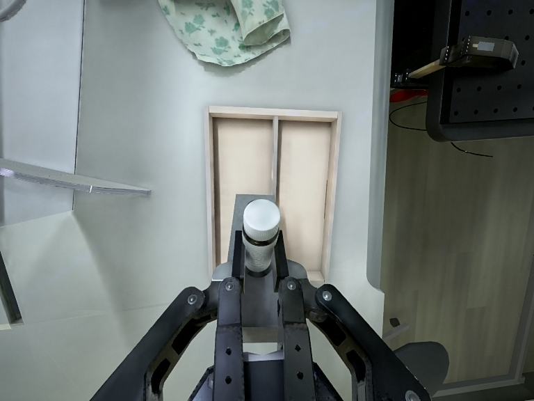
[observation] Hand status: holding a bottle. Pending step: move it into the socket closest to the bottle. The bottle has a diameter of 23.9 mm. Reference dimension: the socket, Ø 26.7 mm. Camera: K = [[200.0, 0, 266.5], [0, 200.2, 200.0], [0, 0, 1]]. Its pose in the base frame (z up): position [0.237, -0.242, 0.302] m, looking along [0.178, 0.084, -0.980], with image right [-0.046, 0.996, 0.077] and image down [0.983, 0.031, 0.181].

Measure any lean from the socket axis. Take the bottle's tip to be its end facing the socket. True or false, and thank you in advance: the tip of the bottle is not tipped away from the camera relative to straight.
False

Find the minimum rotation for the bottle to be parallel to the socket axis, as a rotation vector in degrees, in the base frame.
[0, -13, 0]

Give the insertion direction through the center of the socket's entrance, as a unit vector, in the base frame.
[0.85, 0.01, -0.53]

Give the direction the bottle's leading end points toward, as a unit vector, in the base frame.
[0.71, 0.01, -0.71]
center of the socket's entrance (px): (257, 263)
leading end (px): (257, 259)
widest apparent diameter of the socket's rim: 30 px
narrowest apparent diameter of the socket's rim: 27 px
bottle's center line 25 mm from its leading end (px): (258, 248)
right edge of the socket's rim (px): (272, 264)
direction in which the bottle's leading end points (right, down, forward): [-0.07, 0.57, 0.82]
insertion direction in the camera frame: [-0.06, 0.74, 0.67]
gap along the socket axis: 3.7 mm
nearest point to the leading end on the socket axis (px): (258, 261)
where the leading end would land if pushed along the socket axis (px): (257, 261)
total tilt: 13°
